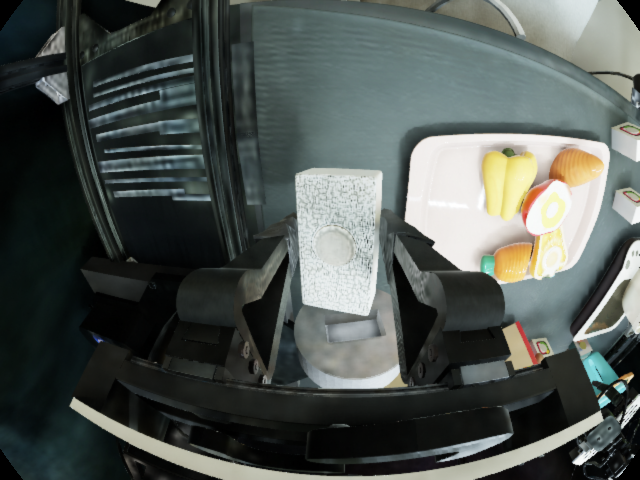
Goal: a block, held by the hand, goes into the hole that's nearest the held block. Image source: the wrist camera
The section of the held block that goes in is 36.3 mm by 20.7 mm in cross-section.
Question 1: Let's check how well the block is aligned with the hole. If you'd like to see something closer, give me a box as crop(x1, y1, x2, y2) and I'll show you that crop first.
crop(130, 140, 460, 470)
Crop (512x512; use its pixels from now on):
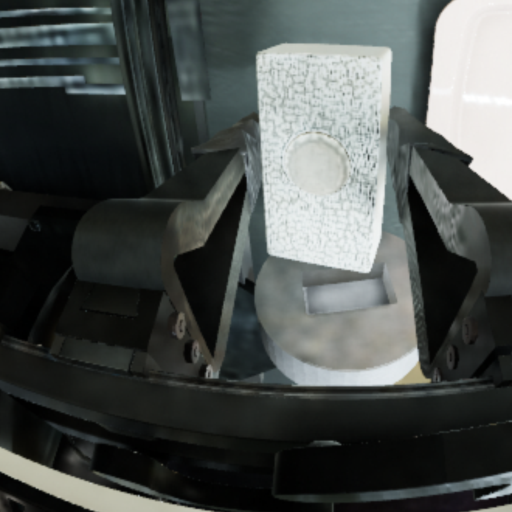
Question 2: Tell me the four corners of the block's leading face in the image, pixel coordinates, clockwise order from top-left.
(287, 225), (380, 240), (369, 274), (266, 255)
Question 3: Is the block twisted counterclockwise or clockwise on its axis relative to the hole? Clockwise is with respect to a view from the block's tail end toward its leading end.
Clockwise
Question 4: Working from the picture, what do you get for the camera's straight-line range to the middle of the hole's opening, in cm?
18.5 cm
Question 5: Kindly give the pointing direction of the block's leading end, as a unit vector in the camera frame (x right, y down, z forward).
[0.02, 0.92, 0.39]
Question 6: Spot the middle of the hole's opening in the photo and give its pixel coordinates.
(348, 287)
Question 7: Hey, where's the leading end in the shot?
(325, 248)
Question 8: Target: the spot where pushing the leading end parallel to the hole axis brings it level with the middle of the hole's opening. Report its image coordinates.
(323, 310)
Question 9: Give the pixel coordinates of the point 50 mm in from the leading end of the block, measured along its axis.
(326, 111)
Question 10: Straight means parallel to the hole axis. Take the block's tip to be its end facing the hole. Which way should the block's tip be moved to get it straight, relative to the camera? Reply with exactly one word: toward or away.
away
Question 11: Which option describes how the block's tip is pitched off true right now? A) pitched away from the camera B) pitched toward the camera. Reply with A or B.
B
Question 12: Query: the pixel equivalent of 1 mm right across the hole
2.2
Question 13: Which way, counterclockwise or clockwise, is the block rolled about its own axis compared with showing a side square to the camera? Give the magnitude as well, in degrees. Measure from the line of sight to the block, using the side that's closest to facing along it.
Clockwise, 15°
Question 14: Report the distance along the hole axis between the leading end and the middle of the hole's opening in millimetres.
39.6 mm
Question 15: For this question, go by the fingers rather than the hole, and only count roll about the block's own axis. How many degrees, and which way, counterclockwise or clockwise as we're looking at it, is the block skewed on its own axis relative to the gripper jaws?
15 degrees clockwise
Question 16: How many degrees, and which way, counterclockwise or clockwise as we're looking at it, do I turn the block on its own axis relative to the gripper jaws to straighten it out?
15 degrees counterclockwise
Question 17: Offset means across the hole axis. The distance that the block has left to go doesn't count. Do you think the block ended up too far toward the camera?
Yes
